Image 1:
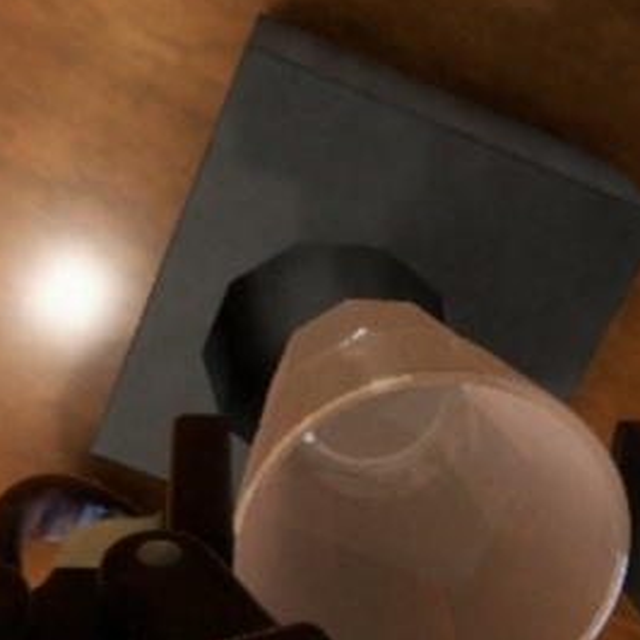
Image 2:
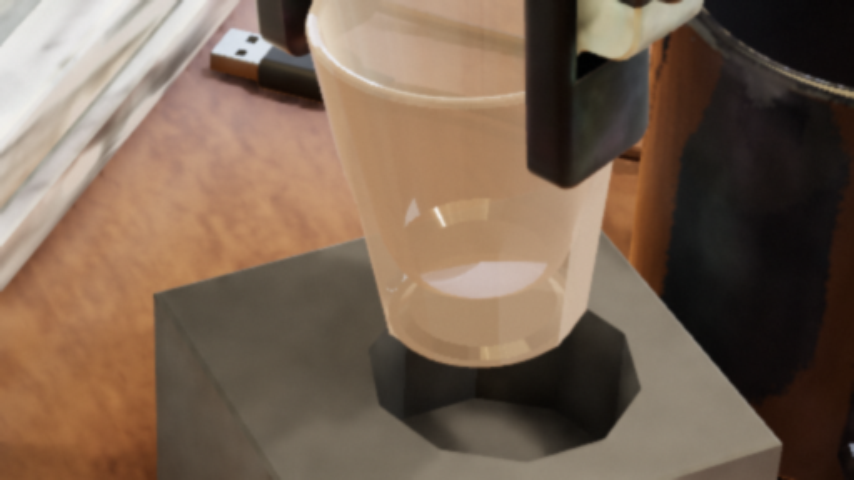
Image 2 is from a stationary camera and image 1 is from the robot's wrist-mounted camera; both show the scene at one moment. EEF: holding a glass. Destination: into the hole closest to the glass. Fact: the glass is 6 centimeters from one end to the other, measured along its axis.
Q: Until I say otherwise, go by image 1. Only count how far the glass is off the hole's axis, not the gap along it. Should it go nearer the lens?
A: Yes
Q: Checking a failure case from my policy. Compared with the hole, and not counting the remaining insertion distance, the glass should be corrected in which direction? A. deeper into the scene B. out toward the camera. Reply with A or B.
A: B
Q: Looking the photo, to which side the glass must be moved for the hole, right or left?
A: Left
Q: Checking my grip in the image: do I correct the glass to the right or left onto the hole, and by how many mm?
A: Left, 6.6 mm
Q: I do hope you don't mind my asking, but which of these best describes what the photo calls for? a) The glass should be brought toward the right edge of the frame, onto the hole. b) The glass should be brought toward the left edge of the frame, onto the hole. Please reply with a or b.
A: b
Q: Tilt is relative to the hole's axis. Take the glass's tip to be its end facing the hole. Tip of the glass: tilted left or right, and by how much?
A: Left by 5.6°
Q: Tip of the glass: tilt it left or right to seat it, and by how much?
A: Right by 5.6°
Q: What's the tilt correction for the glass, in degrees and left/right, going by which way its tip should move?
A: 5.6° right
